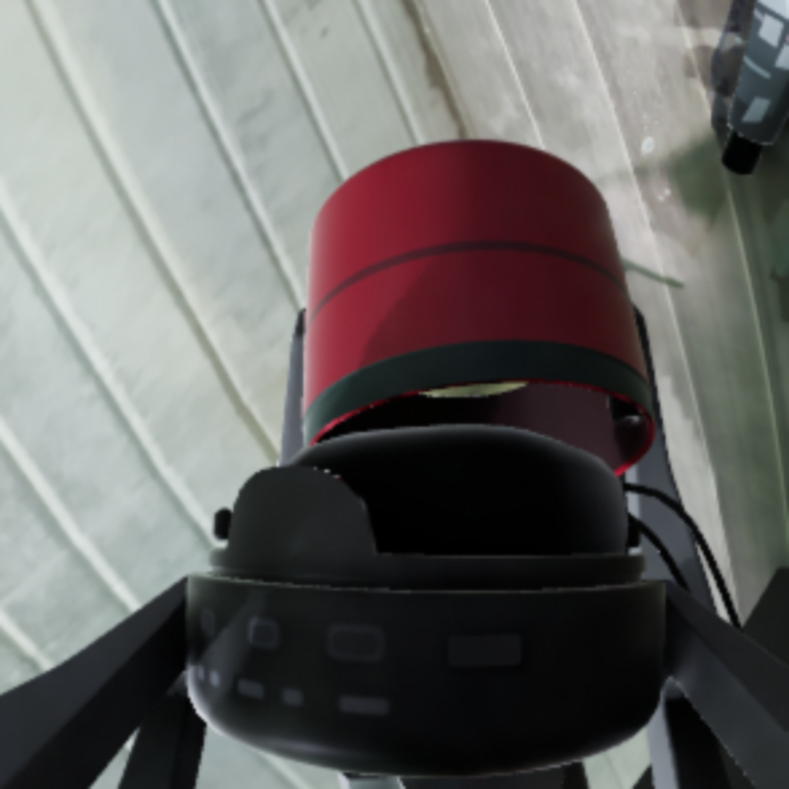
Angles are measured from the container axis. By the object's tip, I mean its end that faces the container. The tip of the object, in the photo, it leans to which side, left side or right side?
right
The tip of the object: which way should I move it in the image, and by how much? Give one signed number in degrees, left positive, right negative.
5.0°
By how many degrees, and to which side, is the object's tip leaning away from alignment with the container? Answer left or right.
5.0 degrees, right
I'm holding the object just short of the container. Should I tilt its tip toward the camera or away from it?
Away from the camera.
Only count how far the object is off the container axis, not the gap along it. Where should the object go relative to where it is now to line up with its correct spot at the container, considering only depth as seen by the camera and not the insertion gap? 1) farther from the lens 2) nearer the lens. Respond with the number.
1
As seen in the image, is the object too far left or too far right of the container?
Too far left
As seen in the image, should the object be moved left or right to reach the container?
Right
